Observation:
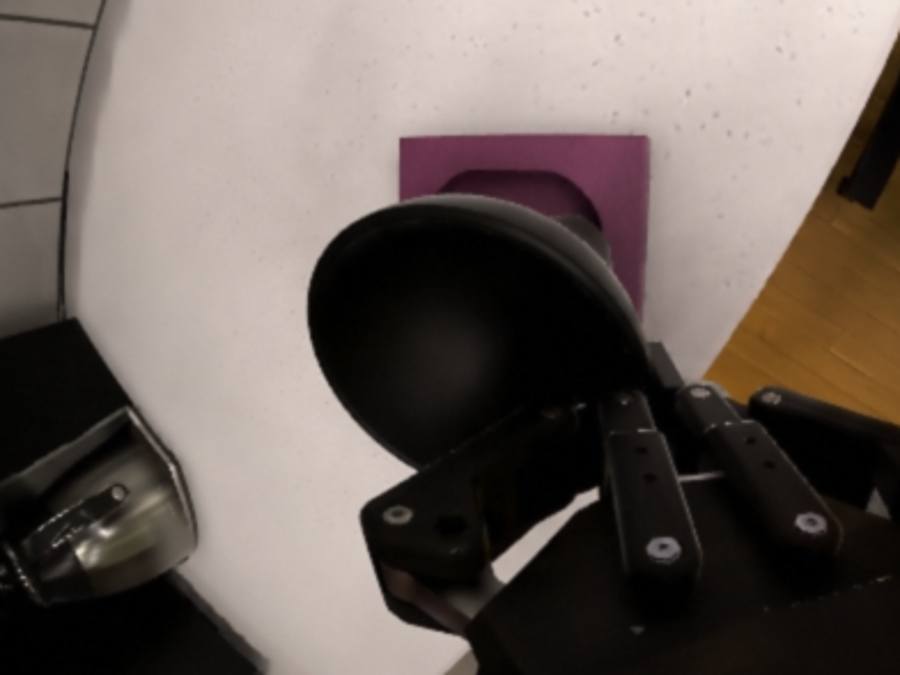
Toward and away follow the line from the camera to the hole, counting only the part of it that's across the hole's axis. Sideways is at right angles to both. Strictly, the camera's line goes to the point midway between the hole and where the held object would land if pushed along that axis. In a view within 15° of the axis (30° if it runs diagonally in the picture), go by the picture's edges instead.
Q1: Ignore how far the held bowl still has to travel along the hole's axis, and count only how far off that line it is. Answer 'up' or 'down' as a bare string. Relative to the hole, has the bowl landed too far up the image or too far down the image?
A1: down

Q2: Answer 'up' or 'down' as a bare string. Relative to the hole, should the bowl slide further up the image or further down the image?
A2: up

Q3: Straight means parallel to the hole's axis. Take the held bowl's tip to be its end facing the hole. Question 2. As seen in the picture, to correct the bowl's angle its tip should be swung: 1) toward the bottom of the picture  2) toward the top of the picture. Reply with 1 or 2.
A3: 1

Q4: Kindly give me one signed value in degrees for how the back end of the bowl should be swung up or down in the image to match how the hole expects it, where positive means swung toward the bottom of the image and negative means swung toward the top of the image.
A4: -15.7°

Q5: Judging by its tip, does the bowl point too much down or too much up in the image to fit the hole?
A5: up

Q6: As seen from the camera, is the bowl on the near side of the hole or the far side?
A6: near

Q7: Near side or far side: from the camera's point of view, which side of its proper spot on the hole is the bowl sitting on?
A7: Near side

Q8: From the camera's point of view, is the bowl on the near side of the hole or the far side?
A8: The near side.
